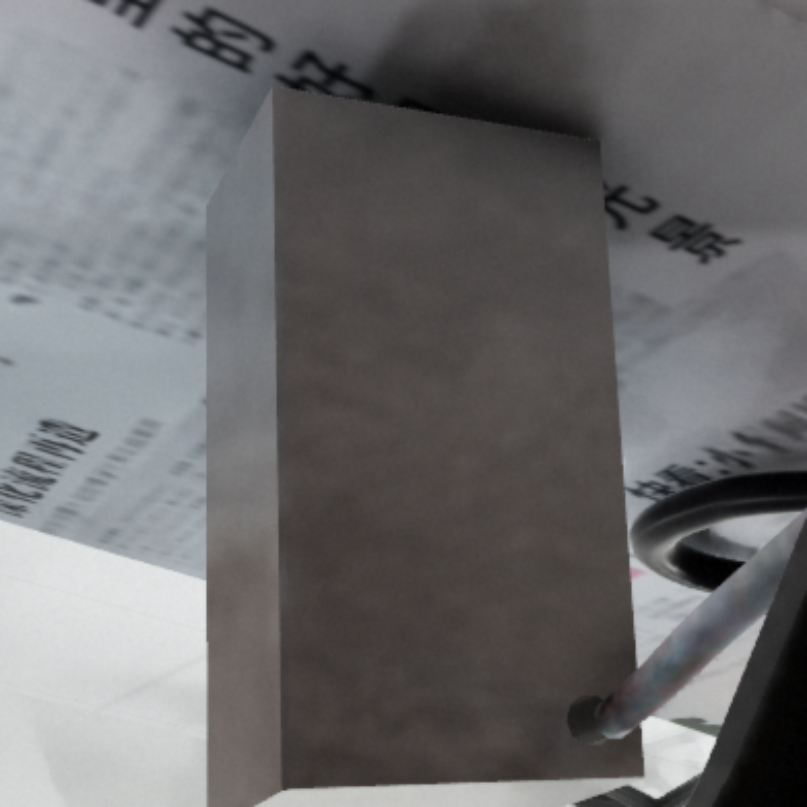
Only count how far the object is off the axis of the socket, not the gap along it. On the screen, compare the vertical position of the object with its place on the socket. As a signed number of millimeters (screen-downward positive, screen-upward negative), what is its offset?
+0.9 mm
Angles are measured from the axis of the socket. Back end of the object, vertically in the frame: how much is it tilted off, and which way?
9°, up
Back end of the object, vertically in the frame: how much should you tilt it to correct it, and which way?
9°, down
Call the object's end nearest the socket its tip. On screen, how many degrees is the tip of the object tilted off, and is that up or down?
9°, down
